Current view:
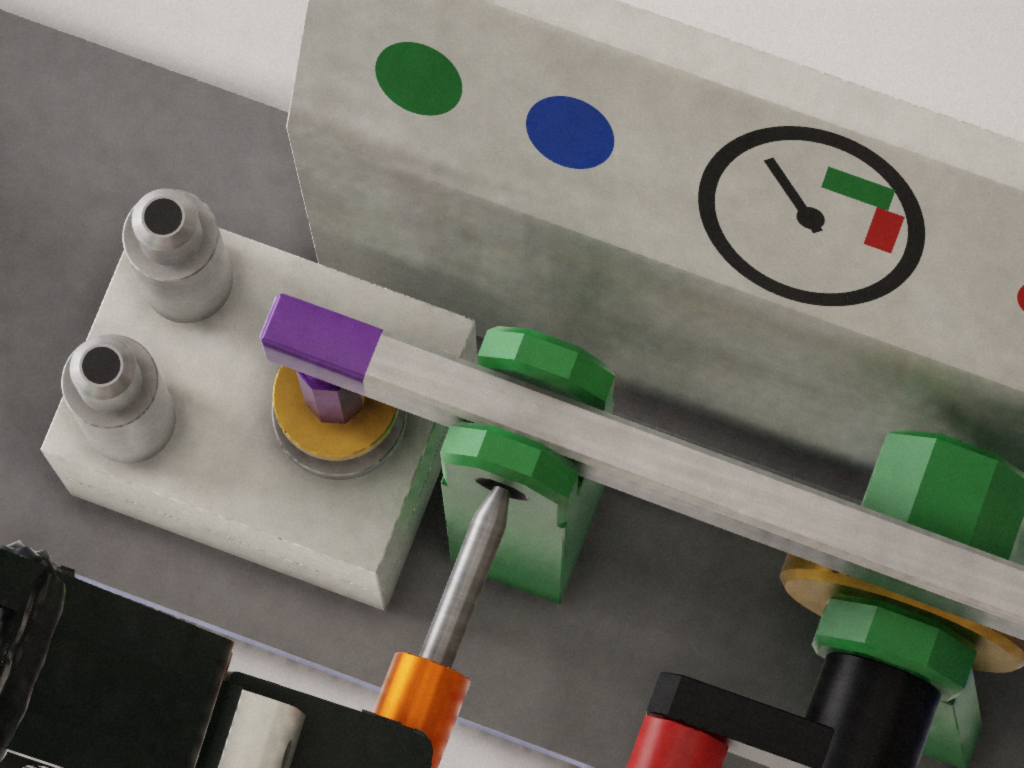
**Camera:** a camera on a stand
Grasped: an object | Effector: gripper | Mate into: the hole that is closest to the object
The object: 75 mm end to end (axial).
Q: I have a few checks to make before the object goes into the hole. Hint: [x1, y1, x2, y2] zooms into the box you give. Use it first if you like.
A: [400, 440, 640, 680]
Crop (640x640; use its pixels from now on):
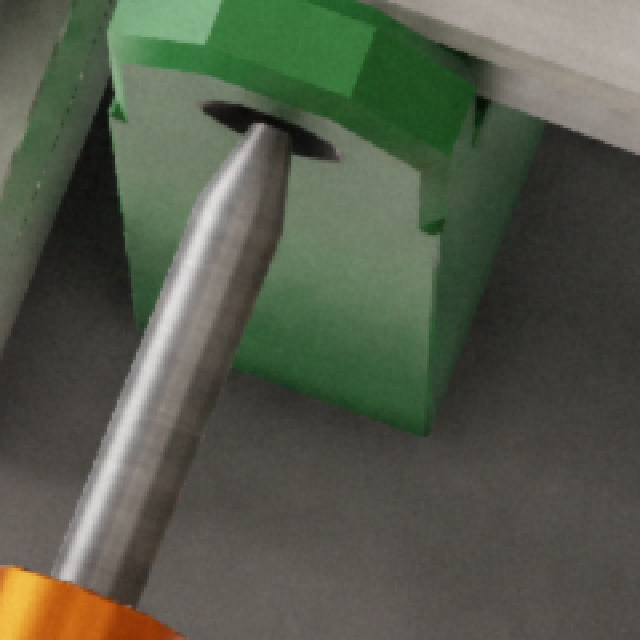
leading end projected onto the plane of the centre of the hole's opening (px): [279, 113]
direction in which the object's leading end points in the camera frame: [0.36, -0.91, 0.20]

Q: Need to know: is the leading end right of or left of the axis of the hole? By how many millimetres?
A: 0 mm
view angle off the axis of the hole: 79 deg
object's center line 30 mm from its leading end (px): [106, 558]

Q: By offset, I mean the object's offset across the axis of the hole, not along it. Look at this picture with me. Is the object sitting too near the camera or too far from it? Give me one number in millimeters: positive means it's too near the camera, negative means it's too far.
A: +6 mm
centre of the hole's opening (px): [271, 130]
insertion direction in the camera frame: [0.36, -0.91, 0.22]

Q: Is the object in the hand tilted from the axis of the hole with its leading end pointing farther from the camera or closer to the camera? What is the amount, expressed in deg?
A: closer, 1 deg
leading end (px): [273, 130]
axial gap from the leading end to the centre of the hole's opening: 1 mm
